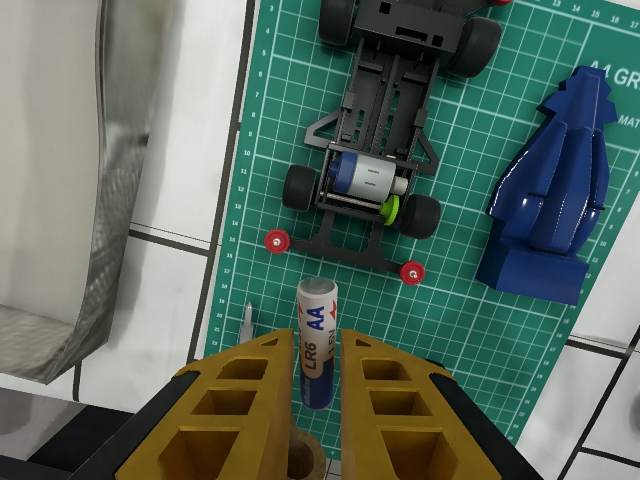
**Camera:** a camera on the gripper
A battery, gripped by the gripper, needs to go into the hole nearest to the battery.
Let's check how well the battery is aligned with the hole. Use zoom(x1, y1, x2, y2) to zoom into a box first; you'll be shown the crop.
zoom(220, 230, 470, 480)
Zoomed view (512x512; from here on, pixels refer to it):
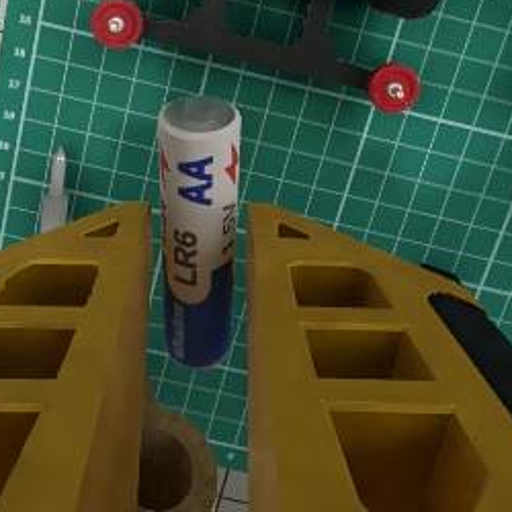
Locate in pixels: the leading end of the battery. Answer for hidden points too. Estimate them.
x=198, y=340
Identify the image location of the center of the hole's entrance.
x=156, y=467
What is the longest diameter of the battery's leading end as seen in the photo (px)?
68 px
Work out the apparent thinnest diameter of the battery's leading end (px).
64 px
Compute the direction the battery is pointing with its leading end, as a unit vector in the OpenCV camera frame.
[-0.01, 0.93, 0.36]
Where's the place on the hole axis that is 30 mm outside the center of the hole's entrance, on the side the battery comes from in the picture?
x=188, y=342
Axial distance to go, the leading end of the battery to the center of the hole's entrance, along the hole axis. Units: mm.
30.6 mm
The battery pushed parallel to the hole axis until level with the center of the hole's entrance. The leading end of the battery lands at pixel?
x=164, y=467
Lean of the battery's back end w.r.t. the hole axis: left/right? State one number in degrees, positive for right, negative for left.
-10
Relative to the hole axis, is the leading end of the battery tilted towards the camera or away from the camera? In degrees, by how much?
away, 11 degrees
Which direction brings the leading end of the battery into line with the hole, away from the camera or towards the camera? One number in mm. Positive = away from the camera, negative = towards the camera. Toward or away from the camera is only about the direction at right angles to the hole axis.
-0.5
